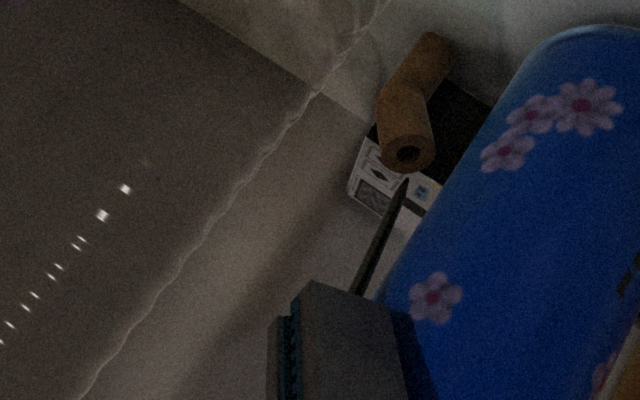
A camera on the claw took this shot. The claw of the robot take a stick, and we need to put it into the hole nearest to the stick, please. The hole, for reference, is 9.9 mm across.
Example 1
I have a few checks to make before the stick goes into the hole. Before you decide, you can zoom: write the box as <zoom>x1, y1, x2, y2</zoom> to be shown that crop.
<zoom>340, 120, 480, 260</zoom>
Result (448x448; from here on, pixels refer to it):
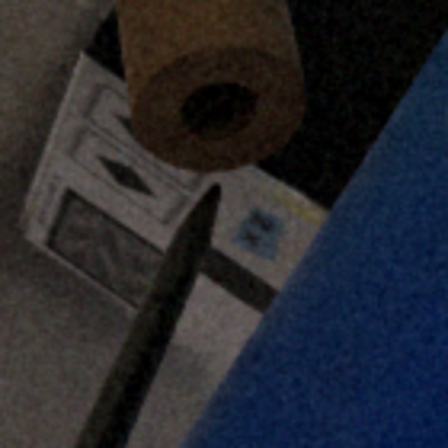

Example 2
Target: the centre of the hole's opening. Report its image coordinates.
(219, 111)

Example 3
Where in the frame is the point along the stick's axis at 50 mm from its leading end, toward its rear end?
(124, 391)

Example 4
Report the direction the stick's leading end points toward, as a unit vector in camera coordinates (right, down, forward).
[0.32, -0.45, 0.84]

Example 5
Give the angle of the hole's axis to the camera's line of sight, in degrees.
44 deg

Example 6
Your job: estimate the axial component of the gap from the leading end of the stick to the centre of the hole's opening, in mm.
7.3 mm

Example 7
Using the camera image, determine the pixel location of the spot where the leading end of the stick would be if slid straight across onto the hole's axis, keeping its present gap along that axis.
(226, 152)

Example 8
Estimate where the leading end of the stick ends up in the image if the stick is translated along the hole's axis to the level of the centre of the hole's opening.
(209, 144)

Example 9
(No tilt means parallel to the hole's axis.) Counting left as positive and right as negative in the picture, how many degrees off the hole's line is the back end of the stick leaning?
14°

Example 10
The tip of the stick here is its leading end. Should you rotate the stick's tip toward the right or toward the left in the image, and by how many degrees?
Toward the left, 14°

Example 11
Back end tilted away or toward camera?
toward

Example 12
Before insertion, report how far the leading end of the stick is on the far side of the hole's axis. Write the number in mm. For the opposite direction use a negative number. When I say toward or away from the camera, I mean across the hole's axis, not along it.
5.5

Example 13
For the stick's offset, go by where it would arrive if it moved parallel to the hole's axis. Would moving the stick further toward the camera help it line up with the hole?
Yes

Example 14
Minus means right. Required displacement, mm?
-1.9 mm

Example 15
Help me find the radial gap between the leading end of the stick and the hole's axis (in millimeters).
5.8 mm
